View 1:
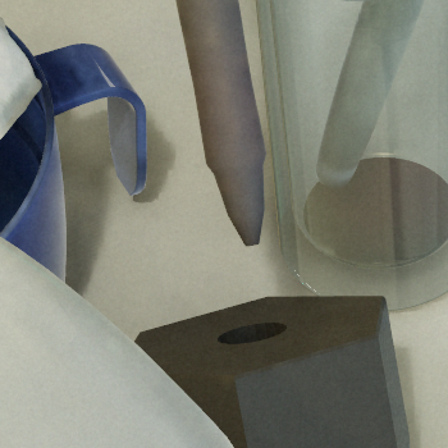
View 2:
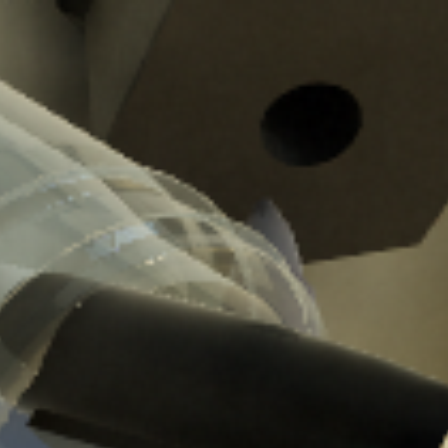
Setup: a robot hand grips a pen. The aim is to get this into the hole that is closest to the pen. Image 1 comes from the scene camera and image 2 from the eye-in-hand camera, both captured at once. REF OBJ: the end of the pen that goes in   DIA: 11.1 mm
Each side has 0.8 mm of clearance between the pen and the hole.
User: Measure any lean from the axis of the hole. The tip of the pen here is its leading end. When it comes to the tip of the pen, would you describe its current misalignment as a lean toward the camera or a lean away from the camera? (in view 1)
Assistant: Toward

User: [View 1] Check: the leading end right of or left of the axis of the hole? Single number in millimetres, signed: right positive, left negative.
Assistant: +3

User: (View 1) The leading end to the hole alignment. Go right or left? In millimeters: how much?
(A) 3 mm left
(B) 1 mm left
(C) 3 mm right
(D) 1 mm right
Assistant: A

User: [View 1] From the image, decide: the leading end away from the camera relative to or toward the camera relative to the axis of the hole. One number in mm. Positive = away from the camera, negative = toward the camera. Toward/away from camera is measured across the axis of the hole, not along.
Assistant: +7

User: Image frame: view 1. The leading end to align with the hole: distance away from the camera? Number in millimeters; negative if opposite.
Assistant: -7
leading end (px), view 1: (252,244)
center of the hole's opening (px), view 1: (252,333)
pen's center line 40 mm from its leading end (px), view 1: (211,27)
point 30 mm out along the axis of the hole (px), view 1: (222,172)
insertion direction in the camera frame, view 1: [0.18, 0.96, 0.21]
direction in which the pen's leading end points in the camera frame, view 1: [0.18, 0.97, 0.15]
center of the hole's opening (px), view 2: (310,125)
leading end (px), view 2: (263,206)
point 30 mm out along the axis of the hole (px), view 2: (339,300)
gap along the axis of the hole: 15 mm
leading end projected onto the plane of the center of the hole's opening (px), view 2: (251,124)
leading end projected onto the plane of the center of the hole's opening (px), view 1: (266,321)
